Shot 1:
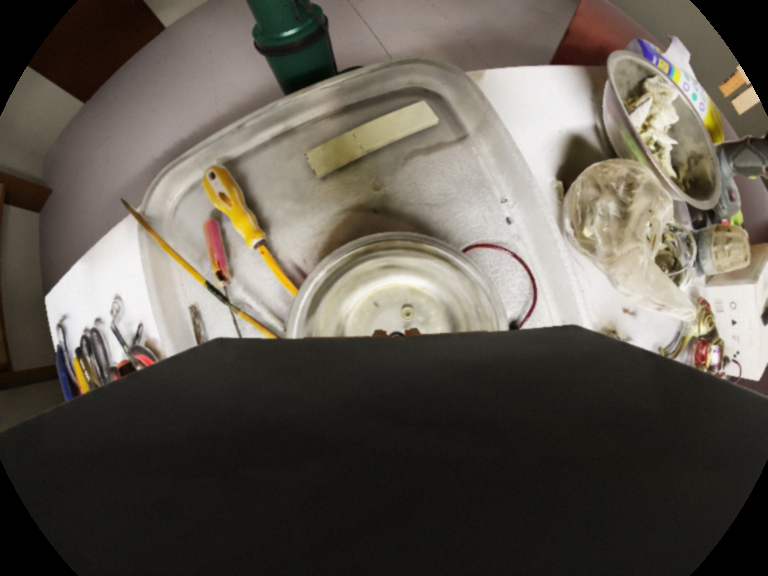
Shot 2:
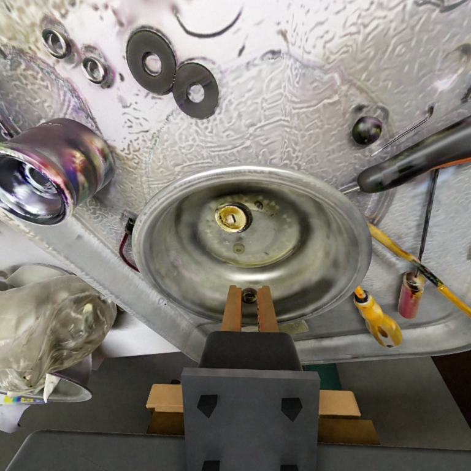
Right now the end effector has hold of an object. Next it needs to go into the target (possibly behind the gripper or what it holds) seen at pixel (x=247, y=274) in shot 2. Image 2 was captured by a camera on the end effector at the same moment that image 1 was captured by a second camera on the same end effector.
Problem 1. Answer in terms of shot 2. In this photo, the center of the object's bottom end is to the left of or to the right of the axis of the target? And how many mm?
2 mm right
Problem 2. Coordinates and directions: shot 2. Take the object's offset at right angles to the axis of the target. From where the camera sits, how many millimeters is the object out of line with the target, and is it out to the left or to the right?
2 mm, to the right
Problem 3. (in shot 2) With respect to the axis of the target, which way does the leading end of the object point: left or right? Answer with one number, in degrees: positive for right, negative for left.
-1
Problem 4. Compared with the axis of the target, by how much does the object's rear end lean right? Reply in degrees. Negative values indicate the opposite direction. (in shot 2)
1
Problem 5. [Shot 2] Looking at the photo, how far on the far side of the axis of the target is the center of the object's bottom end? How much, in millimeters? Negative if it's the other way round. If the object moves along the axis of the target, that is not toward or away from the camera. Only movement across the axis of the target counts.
7
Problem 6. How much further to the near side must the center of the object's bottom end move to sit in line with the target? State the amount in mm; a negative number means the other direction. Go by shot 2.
7
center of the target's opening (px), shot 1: (398, 348)
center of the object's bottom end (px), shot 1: (396, 339)
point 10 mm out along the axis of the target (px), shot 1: (399, 351)
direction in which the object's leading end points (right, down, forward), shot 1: [0.03, -0.09, 1.00]
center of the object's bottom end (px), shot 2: (249, 293)
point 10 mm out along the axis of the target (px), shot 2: (247, 287)
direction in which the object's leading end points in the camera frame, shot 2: [0.05, -0.56, 0.83]
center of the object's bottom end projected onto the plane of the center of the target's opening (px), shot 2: (249, 280)
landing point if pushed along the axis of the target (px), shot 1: (396, 337)
